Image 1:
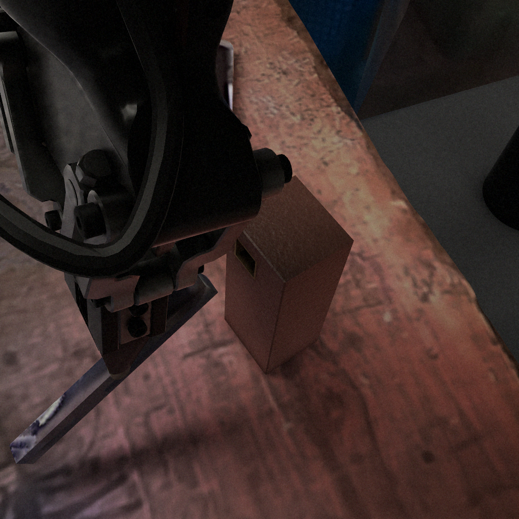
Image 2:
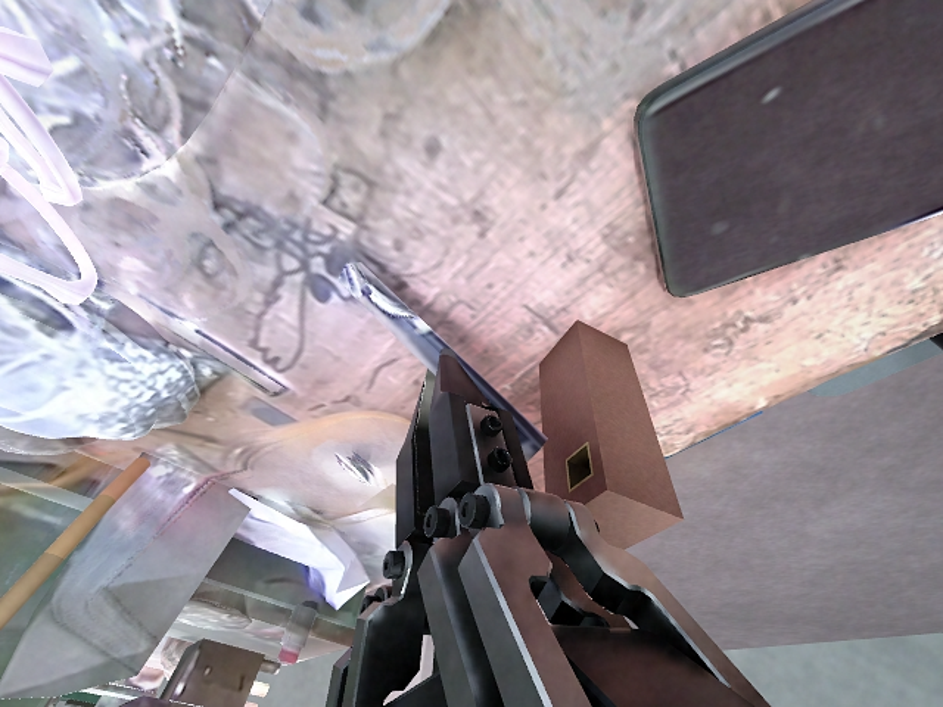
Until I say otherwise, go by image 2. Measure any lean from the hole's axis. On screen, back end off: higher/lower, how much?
Higher, 23°
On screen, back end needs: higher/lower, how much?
Lower, 23°
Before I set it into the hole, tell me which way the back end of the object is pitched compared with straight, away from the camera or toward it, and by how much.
Away from the camera by 22°
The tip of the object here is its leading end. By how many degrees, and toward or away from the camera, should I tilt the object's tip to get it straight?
22 degrees, away from the camera.
